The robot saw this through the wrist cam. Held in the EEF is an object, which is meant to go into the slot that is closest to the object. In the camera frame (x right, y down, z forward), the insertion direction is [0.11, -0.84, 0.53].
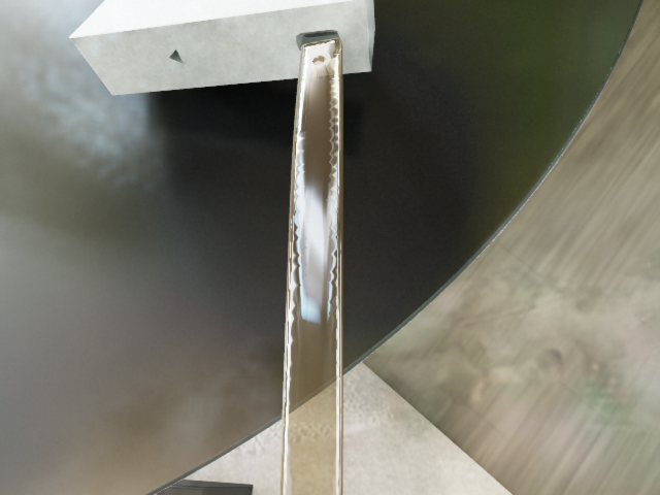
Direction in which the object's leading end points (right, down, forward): [0.01, -0.88, 0.47]
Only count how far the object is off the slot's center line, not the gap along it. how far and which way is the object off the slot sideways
1.8 mm right
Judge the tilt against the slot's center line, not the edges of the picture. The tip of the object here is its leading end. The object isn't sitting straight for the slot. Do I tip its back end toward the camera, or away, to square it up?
Toward
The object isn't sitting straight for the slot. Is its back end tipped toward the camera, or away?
Away
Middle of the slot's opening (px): (317, 40)
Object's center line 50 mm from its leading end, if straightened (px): (301, 132)
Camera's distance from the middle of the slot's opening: 15.6 cm
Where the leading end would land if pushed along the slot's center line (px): (322, 43)
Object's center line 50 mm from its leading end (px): (319, 142)
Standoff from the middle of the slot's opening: 1.9 mm
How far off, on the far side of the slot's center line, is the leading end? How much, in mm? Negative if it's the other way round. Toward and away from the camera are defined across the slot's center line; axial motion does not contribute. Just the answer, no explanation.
0.2
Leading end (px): (321, 45)
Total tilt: 7 degrees
